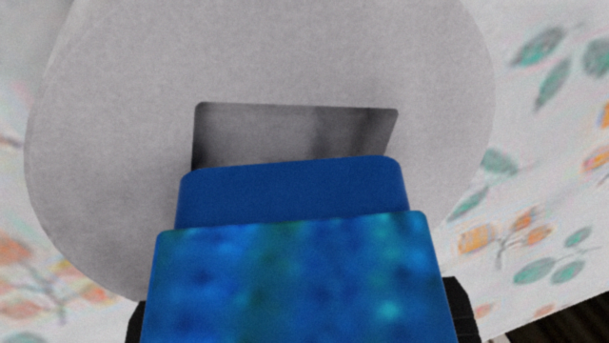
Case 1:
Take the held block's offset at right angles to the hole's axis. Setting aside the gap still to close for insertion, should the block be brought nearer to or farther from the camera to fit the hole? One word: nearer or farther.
nearer

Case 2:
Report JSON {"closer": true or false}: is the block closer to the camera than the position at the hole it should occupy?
{"closer": false}

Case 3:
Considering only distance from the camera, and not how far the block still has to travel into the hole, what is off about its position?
It is too far from the camera

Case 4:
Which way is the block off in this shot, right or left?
It's off to the left.

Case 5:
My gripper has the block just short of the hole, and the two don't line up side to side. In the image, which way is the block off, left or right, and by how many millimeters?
Left, 1 mm

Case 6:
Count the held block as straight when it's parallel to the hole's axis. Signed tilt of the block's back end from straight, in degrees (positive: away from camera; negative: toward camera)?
+10.7°

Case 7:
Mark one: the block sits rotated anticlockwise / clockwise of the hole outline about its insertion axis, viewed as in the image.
anticlockwise

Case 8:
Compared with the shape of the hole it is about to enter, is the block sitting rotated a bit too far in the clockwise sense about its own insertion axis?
No

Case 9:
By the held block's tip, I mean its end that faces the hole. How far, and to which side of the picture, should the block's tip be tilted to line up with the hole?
13.9° to the left
